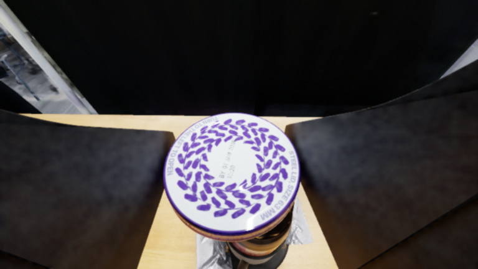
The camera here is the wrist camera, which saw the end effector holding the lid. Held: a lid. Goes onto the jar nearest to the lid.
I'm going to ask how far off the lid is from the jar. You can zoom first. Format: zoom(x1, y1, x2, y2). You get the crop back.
zoom(100, 19, 350, 269)
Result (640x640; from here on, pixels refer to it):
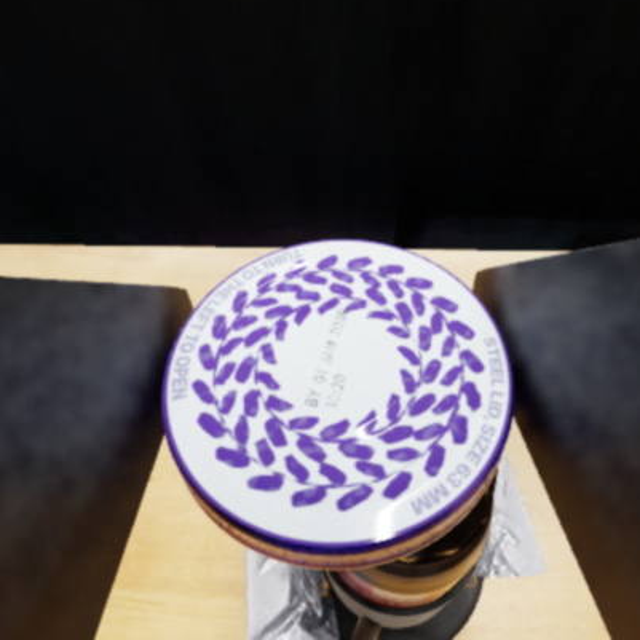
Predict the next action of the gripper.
Move the lid 20.0 mm to the right and 14.4 mm further from the camera. Then slide it straight on.
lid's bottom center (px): [339, 381]
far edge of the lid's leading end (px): [361, 262]
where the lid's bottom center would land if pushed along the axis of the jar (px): [348, 495]
